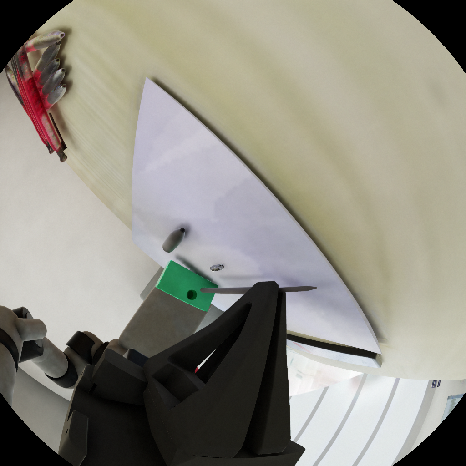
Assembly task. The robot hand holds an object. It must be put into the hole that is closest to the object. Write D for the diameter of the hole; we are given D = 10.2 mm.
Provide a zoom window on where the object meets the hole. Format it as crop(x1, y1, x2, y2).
crop(140, 240, 240, 340)
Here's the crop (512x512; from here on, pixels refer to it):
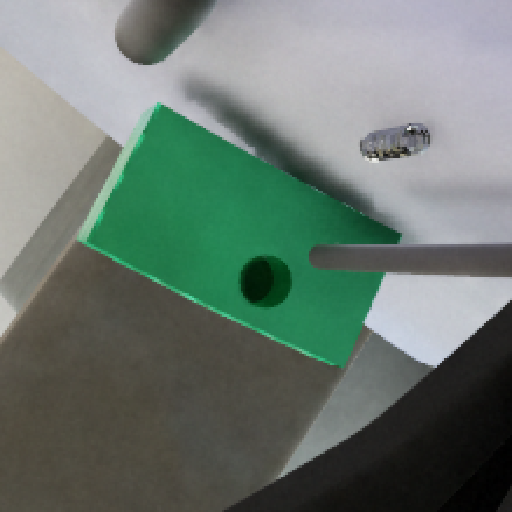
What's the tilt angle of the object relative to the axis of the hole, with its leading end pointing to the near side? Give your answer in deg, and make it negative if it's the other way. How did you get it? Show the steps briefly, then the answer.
Leading end at (320, 256)
50 mm back along its center line: (482, 260)
If it were straight, that would be at (448, 266)
The difference has a component of 34.3 px to the far side
At about 7.11 px/mm, that's 34.3 / 7.11 = 4.8 mm
Its back end leans asin(4.8 / 50) = 6° that way, so its leading end points to the near side
So: +6
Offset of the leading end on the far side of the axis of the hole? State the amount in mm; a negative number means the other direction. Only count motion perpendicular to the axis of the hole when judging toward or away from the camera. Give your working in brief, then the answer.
Leading end at (320, 256), hole at (265, 281)
Gap along the axis ≈ 21.0 mm
Pushed straight in, it lands at (285, 253)
Its miss has a component of 15.5 px to the far side
Scale that way ≈ 5.09 px/mm
Offset = 15.5 / 5.09 = 3.0 mm
So: +3.0
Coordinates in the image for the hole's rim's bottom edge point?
(262, 308)
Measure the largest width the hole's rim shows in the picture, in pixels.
53 px
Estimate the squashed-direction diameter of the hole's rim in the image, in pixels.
52 px
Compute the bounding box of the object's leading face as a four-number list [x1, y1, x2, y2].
[308, 244, 331, 269]
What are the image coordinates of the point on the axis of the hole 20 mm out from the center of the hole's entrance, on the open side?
(297, 287)
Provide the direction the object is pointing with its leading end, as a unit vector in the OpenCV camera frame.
[-0.55, 0.24, 0.80]
